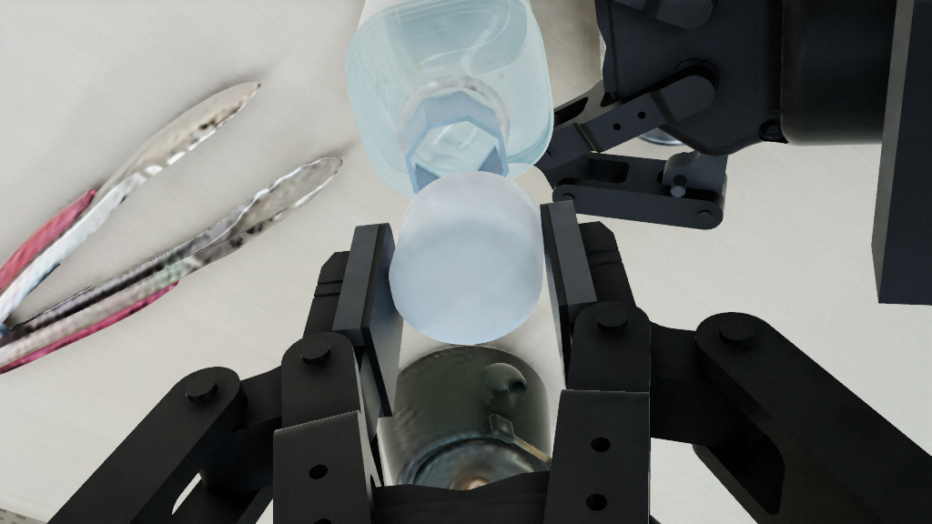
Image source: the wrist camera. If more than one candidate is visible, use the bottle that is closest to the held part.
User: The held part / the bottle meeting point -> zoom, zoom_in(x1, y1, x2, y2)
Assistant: zoom_in(340, 30, 650, 340)
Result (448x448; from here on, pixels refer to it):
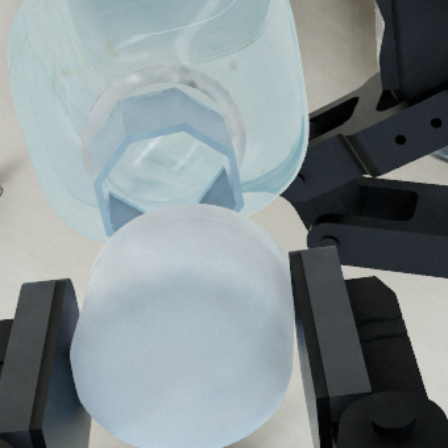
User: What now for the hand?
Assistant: Tilt the held part's back end 6° to the right and 2° away from the viewer, pivoting on its leading end. Then push it straight on.
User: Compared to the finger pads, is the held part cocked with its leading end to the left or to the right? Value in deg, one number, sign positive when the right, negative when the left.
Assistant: 0
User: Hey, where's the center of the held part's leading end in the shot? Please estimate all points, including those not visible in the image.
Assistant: (191, 295)
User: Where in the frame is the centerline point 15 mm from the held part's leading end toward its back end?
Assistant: (192, 349)
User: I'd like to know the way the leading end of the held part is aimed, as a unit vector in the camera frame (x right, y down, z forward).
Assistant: [0.00, -0.54, 0.84]
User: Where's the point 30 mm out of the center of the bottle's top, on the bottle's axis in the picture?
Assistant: (189, 279)
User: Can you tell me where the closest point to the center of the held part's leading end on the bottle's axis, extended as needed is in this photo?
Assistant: (193, 294)
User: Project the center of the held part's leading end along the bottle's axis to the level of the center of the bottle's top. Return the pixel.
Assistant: (169, 195)
